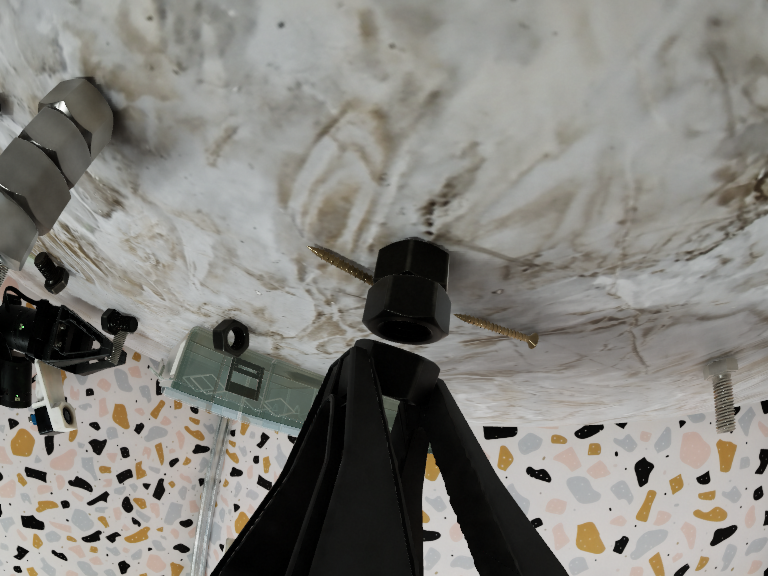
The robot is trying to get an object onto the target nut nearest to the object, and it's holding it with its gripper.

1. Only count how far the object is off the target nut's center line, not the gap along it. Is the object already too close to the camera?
No
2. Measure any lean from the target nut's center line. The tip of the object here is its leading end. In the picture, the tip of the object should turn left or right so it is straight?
left
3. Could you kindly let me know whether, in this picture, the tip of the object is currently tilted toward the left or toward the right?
The tip is tilted toward the right.
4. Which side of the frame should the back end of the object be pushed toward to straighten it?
Right
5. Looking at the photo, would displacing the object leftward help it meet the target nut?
No
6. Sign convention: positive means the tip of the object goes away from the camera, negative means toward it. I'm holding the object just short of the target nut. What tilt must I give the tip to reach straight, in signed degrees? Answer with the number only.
12
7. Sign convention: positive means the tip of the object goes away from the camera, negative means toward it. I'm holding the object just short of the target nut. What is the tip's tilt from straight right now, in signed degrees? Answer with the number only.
-12
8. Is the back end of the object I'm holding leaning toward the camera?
No.
